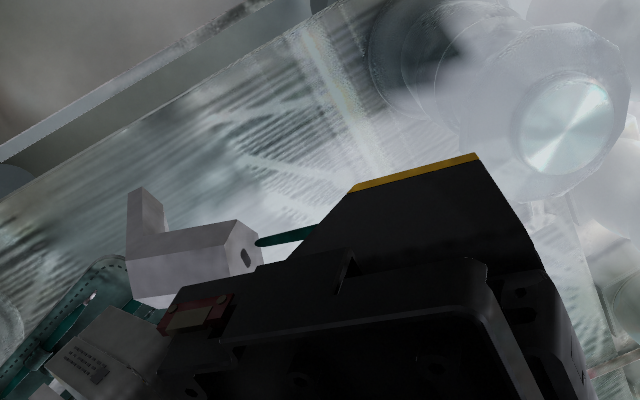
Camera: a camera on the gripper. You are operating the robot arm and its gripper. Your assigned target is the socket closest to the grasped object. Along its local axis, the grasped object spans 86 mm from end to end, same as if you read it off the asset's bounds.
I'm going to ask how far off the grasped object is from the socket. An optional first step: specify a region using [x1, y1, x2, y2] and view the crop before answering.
[230, 180, 340, 290]
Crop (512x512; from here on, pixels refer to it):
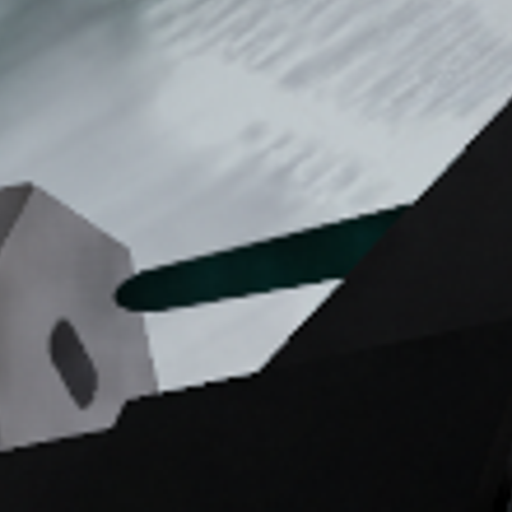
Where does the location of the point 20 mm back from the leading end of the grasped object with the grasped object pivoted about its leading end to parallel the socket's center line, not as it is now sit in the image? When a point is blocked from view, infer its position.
(351, 260)
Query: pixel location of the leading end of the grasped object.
(121, 297)
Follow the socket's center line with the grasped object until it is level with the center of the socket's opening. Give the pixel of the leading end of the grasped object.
(110, 299)
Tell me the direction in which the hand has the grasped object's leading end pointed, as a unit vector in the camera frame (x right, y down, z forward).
[-0.82, 0.21, 0.53]
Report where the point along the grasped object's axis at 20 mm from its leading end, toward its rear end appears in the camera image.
(329, 251)
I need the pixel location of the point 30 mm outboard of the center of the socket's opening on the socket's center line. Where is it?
(433, 309)
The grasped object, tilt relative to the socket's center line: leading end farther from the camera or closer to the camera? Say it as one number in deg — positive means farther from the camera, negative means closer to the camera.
8.8
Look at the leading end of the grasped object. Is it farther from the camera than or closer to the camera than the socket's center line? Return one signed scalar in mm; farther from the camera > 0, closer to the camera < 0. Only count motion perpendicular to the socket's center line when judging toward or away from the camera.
6.9
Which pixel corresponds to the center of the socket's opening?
(73, 364)
